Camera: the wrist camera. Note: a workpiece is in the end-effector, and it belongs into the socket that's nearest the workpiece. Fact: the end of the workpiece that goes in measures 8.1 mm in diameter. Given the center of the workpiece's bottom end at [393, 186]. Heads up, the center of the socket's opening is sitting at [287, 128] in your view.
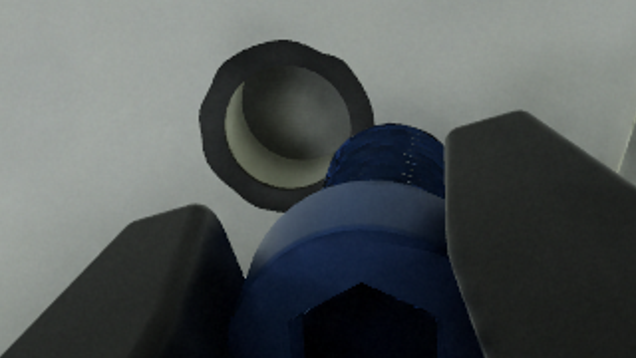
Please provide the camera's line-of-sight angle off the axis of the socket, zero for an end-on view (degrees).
14

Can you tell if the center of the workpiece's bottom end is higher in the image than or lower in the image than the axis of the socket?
Higher

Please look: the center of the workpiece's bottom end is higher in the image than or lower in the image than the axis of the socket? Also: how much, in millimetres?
1 mm higher

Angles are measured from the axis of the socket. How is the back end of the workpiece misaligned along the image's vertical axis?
Tilted down

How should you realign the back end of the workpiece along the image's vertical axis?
Tilt it up

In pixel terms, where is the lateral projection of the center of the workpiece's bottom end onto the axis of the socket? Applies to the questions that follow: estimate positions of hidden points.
[249, 201]

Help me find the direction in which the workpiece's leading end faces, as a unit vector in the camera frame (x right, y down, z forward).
[0.07, -0.24, 0.97]

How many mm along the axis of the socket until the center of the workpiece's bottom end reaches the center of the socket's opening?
Hard to tell from nearly end-on: roughly 16 to 30 mm. A look from the side would settle it.

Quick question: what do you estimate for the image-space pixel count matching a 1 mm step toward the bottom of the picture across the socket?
13.7

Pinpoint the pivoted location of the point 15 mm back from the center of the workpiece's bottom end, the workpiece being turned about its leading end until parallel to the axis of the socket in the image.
[377, 256]

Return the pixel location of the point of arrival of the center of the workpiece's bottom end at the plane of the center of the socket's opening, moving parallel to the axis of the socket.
[408, 115]

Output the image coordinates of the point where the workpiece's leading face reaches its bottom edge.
[392, 252]

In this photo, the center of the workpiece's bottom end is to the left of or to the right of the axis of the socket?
Right

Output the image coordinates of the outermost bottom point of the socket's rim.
[287, 191]
